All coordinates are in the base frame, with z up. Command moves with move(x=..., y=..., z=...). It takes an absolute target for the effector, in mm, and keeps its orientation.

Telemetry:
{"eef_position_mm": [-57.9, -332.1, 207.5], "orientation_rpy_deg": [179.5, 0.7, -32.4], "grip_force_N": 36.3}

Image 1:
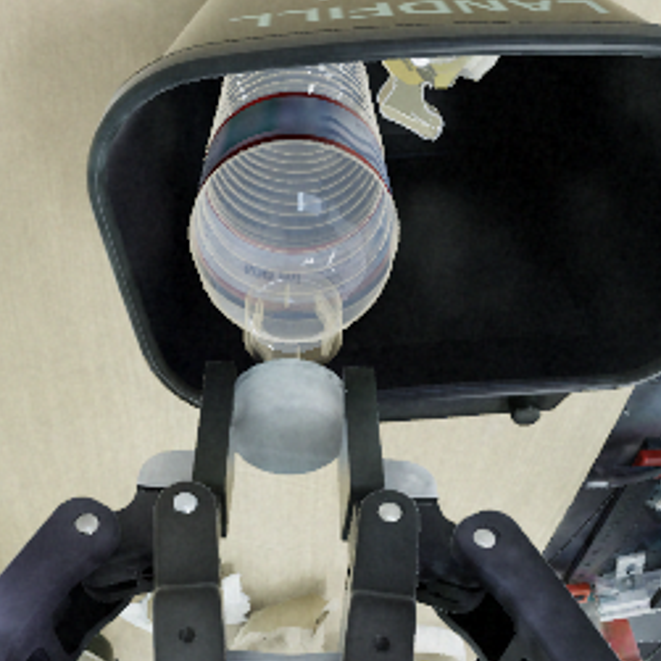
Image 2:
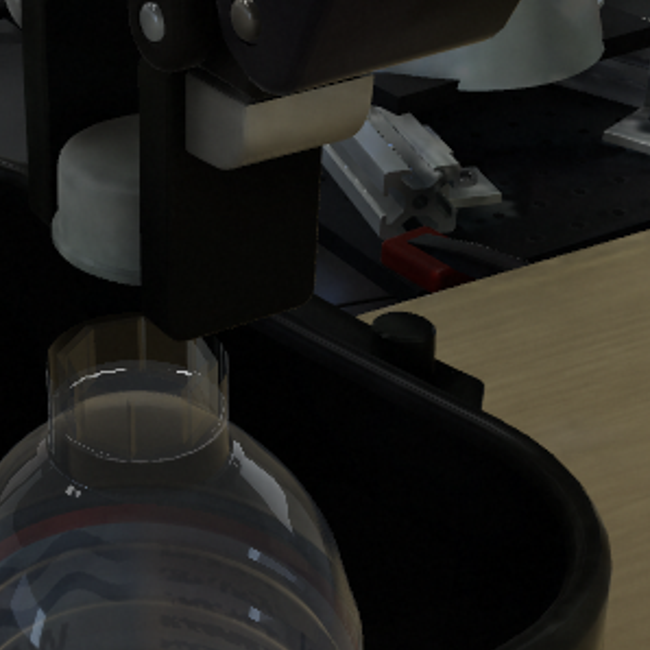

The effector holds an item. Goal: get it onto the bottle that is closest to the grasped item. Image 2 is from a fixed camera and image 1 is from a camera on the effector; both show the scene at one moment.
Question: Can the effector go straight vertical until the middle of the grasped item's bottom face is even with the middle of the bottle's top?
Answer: move(x=-57.9, y=-332.1, z=188.2)
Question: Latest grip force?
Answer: 36.3 N
